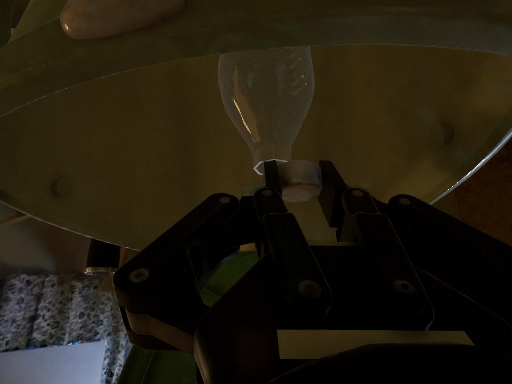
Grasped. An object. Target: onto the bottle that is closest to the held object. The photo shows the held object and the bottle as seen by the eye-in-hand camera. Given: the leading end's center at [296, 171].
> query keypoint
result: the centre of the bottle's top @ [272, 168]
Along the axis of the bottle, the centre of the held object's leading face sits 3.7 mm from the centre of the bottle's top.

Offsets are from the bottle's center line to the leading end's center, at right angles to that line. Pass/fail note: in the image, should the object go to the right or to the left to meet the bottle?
To the left

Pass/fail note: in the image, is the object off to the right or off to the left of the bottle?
Off to the right

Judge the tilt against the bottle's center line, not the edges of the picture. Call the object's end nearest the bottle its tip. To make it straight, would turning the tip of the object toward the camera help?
Yes

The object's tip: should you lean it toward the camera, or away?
toward

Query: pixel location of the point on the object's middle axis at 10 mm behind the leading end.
[297, 186]

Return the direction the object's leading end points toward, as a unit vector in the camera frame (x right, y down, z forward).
[0.00, -0.91, 0.42]

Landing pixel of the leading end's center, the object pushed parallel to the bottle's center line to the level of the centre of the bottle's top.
[296, 165]

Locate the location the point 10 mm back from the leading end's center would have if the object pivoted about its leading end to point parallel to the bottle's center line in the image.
[298, 187]

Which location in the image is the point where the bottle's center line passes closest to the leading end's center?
[272, 173]
